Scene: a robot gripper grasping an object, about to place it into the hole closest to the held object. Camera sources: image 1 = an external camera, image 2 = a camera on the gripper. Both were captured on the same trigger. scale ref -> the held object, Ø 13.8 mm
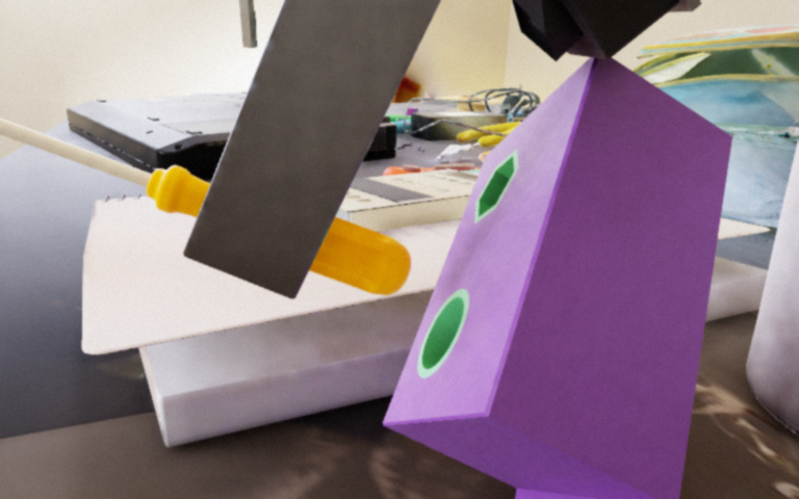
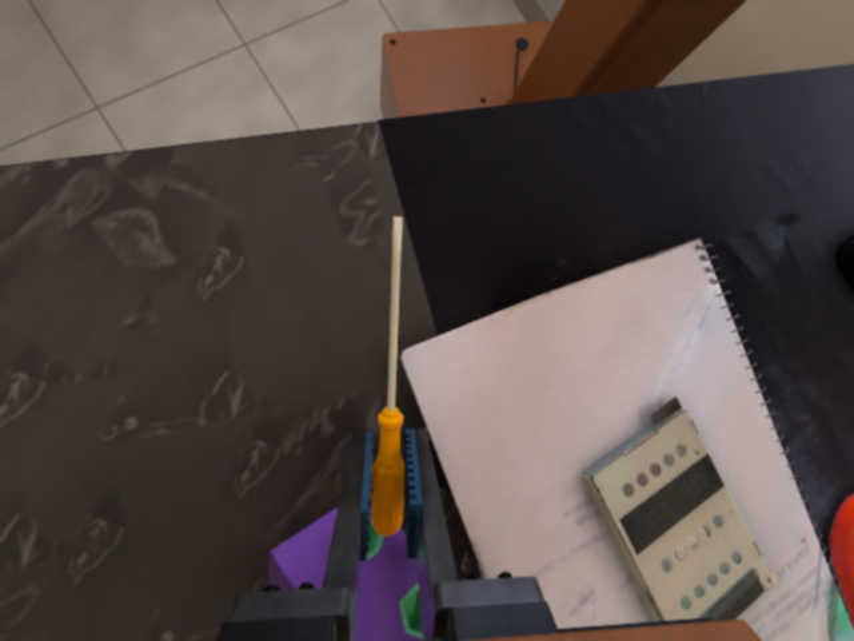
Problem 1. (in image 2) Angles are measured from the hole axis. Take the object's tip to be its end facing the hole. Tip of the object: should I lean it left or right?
Left.
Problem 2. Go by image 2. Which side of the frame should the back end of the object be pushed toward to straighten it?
Right
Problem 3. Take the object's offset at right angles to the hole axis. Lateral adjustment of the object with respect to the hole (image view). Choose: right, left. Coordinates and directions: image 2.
Left
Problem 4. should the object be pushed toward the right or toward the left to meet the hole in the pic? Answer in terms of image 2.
toward the left
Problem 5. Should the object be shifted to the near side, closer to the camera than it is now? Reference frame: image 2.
No
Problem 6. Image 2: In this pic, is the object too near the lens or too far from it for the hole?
Too near
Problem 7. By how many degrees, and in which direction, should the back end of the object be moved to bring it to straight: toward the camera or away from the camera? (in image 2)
6.1°, toward the camera
